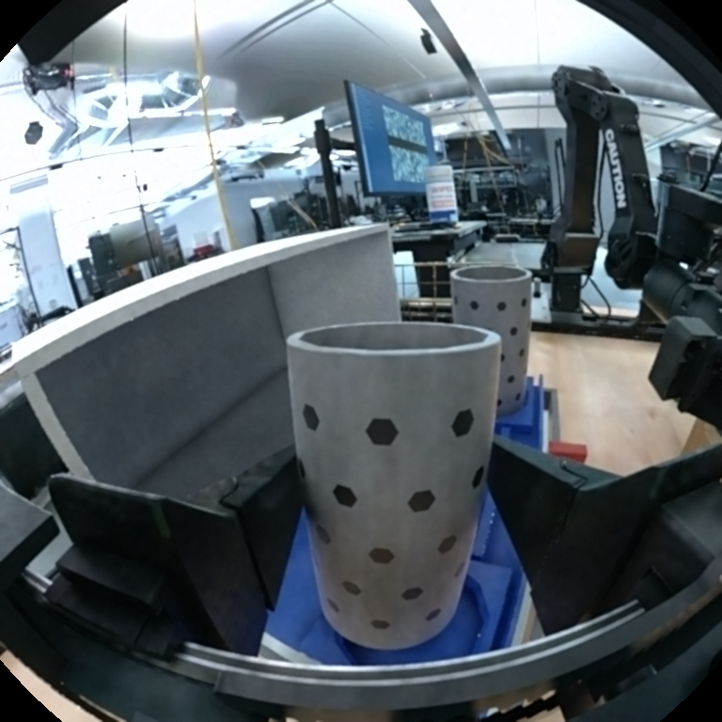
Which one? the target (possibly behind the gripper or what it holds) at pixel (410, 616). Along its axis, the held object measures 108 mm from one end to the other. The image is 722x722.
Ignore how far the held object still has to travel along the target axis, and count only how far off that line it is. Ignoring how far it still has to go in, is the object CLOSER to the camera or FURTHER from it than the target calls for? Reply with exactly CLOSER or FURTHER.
FURTHER

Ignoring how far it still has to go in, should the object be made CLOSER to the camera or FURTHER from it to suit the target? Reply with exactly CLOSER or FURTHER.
CLOSER

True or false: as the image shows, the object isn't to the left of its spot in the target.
False

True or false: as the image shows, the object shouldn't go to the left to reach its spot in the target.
True

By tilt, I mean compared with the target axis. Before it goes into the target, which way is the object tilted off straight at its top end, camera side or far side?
Far side

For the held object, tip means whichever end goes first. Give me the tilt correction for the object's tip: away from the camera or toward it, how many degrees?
Away from the camera, 12°

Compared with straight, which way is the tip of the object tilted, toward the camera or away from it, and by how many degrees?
Toward the camera, 12°

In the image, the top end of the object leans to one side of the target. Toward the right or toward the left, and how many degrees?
Toward the right, 8°
